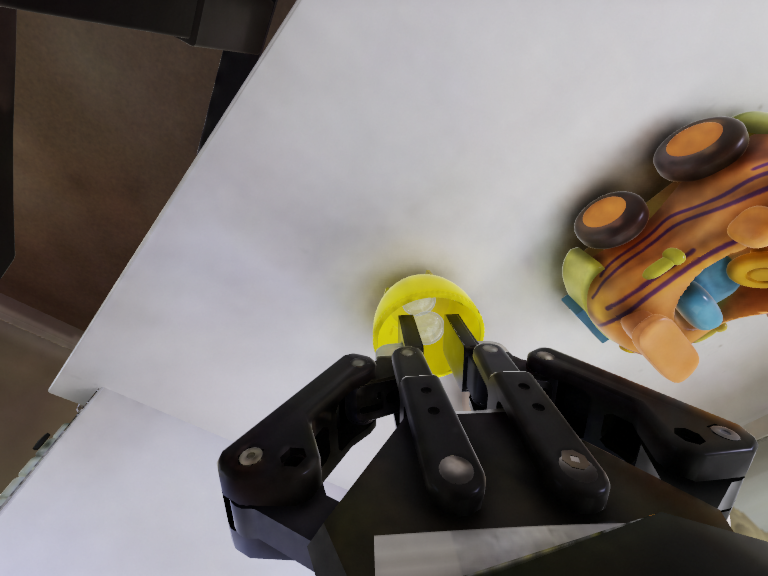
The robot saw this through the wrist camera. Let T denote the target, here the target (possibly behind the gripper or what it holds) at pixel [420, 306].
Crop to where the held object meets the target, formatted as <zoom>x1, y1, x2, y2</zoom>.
<zoom>390, 270, 490, 370</zoom>
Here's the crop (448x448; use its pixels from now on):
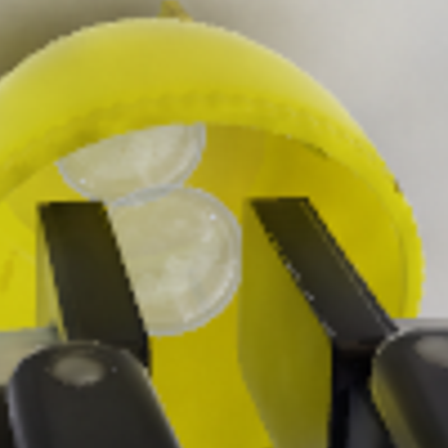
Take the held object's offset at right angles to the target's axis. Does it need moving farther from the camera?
Yes.
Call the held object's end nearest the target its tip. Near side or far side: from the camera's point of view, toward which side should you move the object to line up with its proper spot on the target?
Far side
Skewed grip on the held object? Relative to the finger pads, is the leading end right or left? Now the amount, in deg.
0 deg
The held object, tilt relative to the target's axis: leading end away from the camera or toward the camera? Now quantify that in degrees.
away, 1 deg
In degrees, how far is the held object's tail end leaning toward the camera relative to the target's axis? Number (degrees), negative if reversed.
1
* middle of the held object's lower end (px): (159, 248)
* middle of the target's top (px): (134, 162)
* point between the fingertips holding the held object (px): (165, 280)
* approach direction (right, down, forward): [-0.07, -0.53, 0.84]
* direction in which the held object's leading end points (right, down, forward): [-0.06, -0.51, 0.86]
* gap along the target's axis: 20 mm
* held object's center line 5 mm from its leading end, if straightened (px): (166, 275)
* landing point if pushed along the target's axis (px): (132, 151)
